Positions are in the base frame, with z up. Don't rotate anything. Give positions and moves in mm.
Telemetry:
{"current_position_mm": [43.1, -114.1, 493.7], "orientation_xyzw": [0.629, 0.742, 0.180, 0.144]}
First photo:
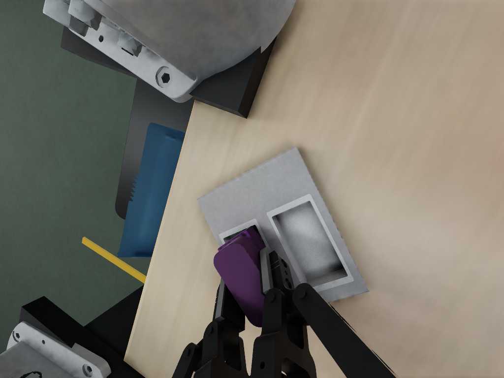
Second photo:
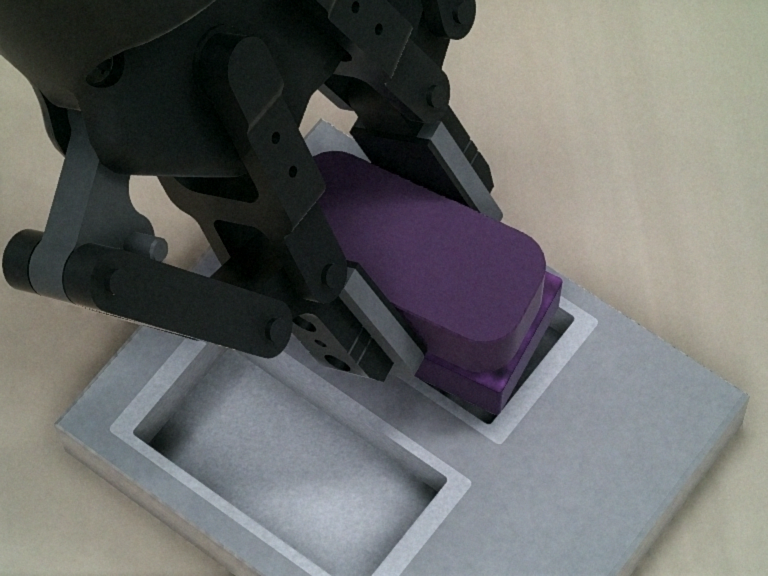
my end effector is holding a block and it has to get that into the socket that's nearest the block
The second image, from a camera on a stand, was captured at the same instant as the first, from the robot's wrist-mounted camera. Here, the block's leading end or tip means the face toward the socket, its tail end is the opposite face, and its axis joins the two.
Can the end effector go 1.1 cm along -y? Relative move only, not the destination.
[0.0, -11.0, 0.0]
